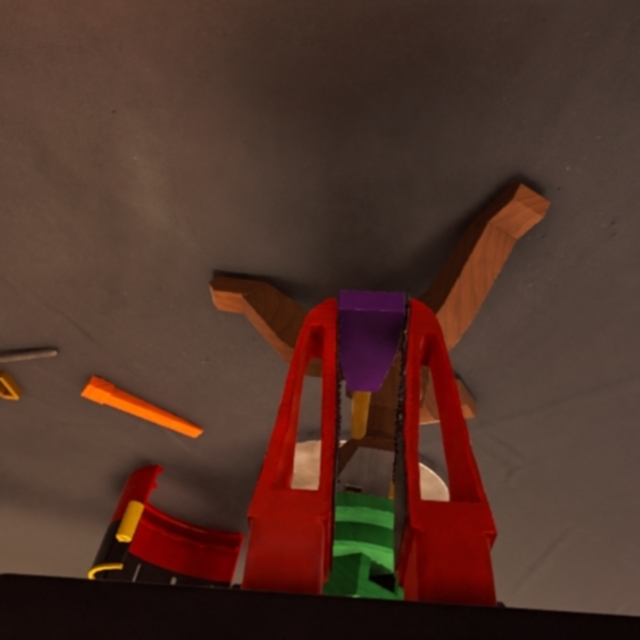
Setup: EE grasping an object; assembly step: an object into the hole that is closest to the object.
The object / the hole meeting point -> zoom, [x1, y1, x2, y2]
[250, 340, 450, 540]
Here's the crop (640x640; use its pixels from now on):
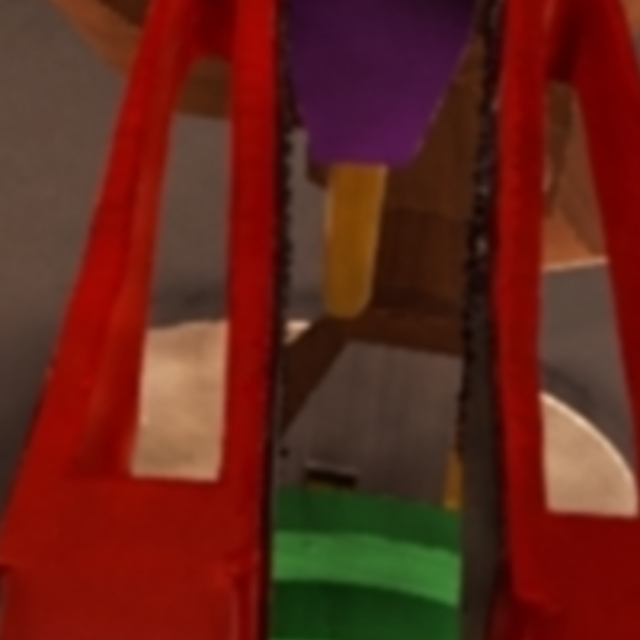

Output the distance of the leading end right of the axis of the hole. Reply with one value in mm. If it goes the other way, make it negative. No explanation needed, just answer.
0.2

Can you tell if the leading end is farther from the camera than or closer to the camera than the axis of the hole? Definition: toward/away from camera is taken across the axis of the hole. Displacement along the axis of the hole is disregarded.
Farther

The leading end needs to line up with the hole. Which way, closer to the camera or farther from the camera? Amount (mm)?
Closer, 8.0 mm

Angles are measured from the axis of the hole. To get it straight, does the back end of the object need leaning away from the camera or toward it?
Away from the camera

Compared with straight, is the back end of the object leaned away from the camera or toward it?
Toward the camera

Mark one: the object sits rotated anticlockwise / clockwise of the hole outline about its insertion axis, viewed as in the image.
anticlockwise
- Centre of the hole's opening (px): x=329, y=492
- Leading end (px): x=343, y=298
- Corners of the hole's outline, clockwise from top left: x=308, y=464, x=357, y=473, x=350, y=520, x=300, y=512
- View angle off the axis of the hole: 24°
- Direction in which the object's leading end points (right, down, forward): [0.00, 0.58, 0.81]
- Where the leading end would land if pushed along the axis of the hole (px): x=334, y=428
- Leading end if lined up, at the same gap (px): x=337, y=366
